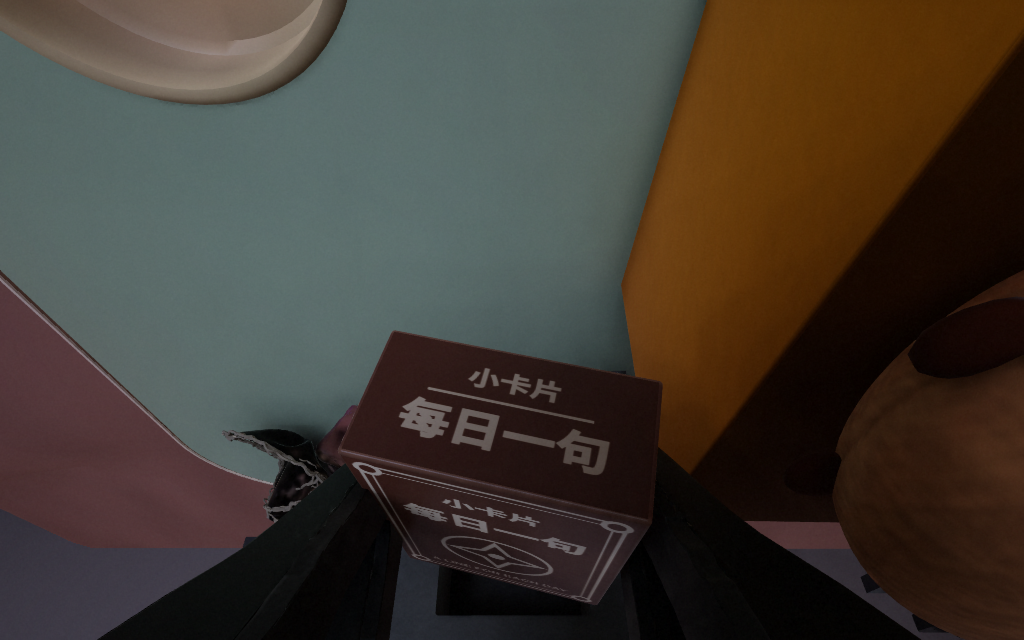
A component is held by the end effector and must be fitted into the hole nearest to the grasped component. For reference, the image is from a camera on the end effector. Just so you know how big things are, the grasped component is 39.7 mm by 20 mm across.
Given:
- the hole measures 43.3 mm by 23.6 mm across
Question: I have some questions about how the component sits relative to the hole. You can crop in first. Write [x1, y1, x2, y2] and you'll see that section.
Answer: [310, 300, 650, 640]
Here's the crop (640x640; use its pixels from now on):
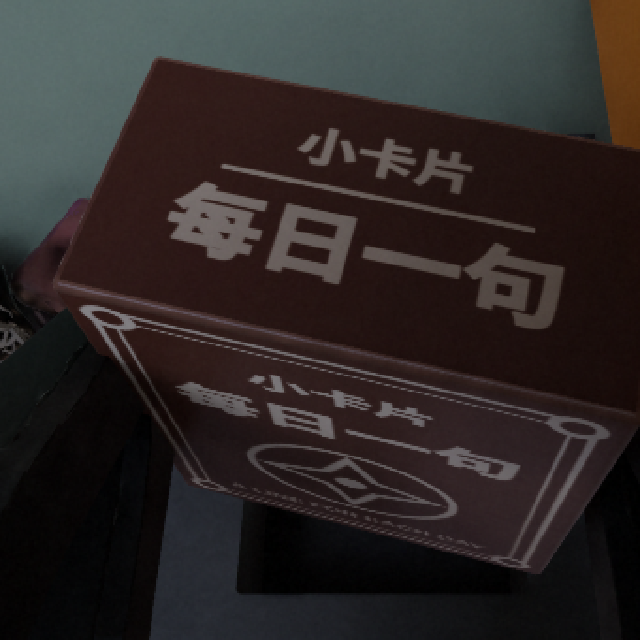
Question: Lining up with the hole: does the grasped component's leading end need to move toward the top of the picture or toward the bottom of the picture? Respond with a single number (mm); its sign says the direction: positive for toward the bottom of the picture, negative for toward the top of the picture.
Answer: -4.5
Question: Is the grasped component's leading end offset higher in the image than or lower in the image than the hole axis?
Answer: Lower
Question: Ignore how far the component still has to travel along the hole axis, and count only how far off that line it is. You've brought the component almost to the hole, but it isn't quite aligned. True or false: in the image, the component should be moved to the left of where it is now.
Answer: True
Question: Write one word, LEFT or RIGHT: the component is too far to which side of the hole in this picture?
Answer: RIGHT
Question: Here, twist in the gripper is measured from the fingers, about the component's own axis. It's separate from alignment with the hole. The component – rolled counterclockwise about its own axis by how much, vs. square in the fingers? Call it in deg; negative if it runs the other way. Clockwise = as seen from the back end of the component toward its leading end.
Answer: -14
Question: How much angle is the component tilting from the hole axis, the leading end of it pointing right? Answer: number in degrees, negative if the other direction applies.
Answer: -1
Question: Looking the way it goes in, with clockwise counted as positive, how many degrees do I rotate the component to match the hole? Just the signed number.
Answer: -13
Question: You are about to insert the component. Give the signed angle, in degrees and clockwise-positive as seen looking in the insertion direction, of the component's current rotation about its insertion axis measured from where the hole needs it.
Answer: +13°
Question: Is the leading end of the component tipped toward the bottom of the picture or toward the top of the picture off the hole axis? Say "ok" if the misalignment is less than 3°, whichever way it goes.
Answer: ok
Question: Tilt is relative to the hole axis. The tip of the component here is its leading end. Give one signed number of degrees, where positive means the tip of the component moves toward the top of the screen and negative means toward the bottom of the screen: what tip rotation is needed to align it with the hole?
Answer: -2
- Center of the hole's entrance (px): (382, 508)
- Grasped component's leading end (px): (379, 436)
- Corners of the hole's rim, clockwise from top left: (249, 430), (516, 429), (529, 593), (235, 593)
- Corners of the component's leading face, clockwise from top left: (240, 315), (565, 390), (541, 577), (184, 485)
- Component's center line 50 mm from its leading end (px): (370, 245)
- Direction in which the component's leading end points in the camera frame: [0.01, 0.60, 0.80]
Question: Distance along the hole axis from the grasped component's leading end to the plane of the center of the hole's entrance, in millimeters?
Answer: Unclear from nearly end-on: probably 46 to 65 mm. A look from the side would help.
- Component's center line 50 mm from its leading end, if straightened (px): (363, 223)
